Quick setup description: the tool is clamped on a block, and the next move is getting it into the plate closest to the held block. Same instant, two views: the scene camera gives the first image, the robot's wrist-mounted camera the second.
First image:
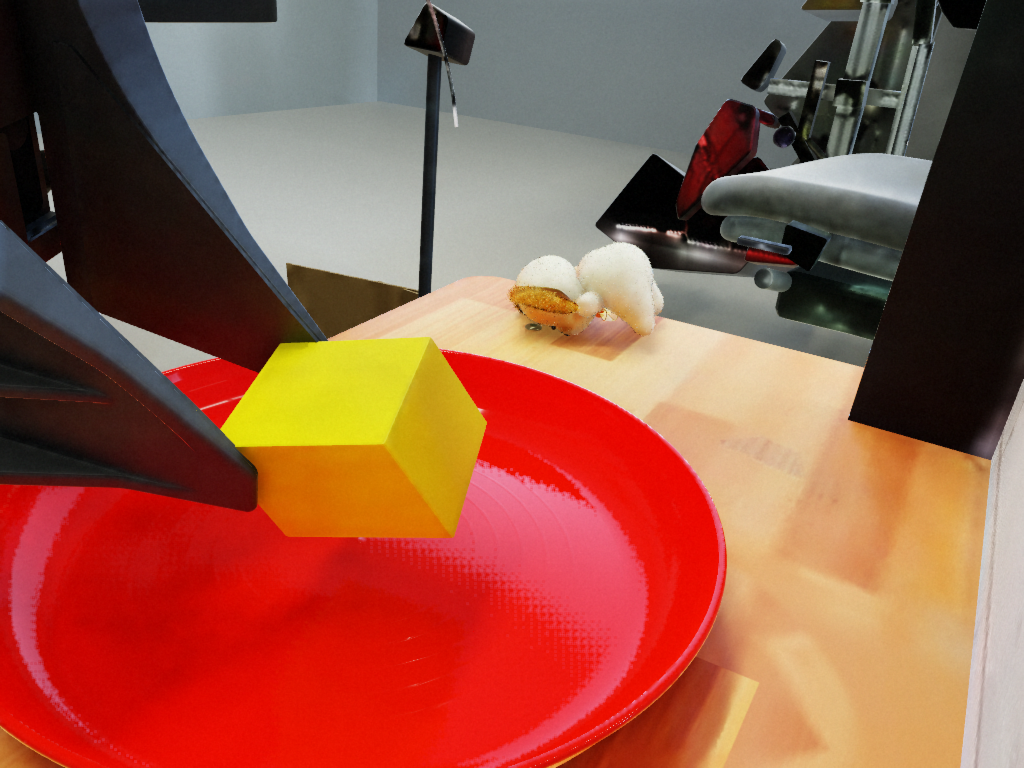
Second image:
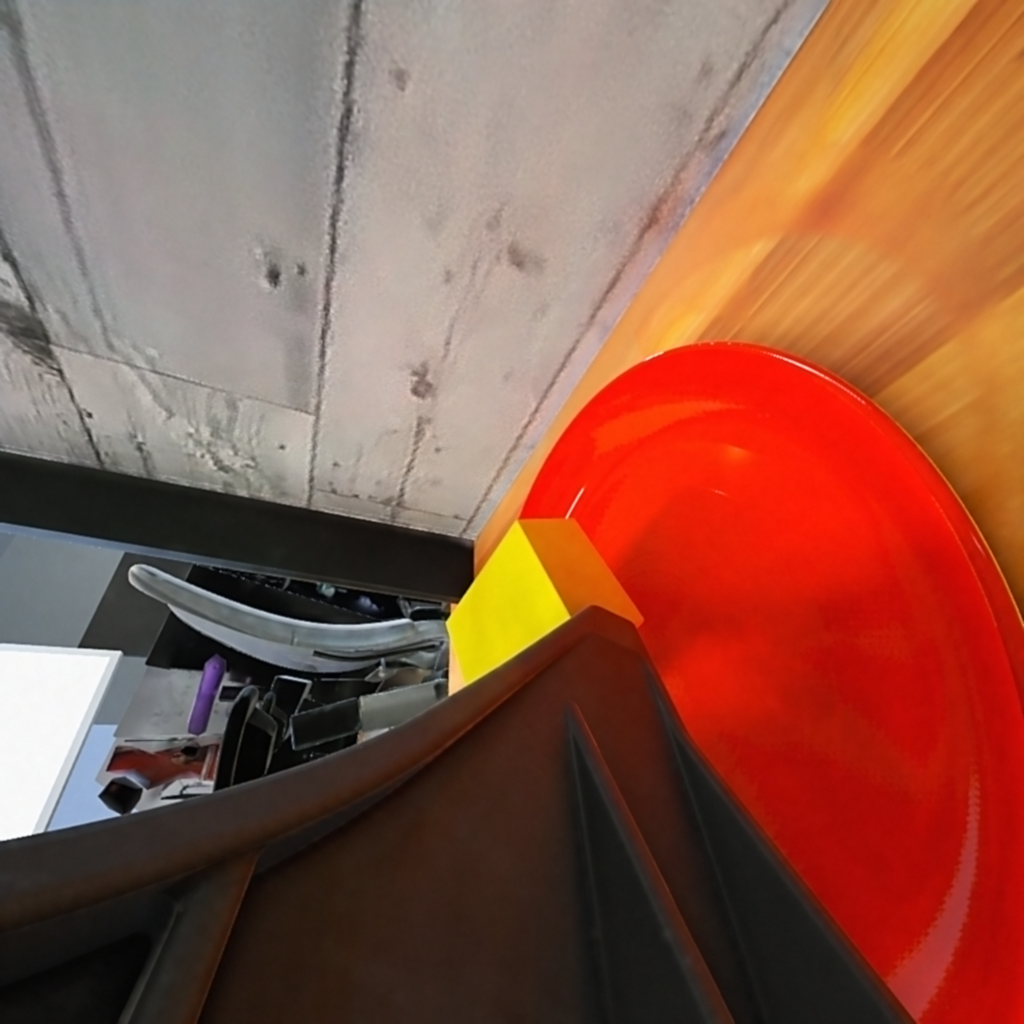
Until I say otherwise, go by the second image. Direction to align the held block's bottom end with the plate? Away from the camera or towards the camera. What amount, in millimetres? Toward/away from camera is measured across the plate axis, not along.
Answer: towards, 0.4 mm
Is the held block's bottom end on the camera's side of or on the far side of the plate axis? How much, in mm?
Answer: far side, 0.4 mm
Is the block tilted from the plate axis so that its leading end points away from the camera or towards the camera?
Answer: away
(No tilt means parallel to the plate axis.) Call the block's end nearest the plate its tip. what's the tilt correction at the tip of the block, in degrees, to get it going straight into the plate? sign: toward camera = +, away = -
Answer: +15.4°
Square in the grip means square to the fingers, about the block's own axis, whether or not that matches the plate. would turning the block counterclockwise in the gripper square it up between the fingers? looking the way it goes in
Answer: no
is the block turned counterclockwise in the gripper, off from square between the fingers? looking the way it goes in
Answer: yes
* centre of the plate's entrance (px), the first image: (359, 487)
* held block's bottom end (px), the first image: (391, 476)
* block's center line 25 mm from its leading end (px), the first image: (366, 391)
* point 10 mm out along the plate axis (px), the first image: (359, 453)
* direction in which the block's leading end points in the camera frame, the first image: [0.15, 0.82, 0.56]
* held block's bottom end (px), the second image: (565, 613)
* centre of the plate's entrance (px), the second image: (595, 668)
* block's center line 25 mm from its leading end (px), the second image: (494, 605)
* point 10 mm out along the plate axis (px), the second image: (564, 665)
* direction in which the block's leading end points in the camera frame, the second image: [0.79, 0.21, 0.57]
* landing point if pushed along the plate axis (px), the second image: (596, 617)
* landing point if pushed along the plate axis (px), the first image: (391, 514)
